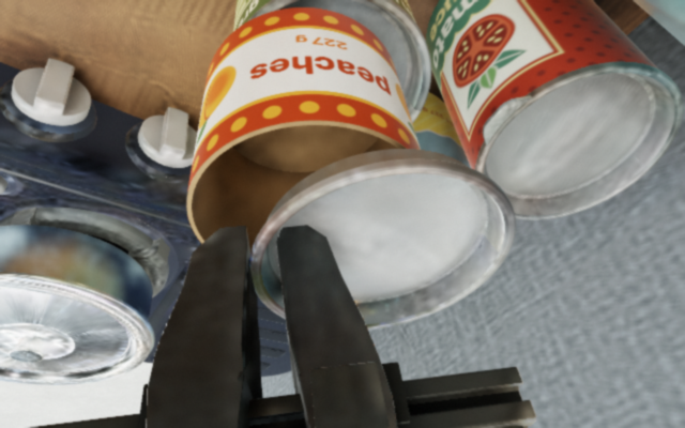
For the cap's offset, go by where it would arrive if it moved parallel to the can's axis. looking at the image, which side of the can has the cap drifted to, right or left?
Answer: right
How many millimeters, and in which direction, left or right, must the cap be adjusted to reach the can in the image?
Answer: 16.5 mm, left
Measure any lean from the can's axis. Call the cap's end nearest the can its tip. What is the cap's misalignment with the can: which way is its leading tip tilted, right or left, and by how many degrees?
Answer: Left, 4 degrees
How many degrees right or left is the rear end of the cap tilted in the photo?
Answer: 4° right.
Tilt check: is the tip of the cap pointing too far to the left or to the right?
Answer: left
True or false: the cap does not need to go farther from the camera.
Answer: True
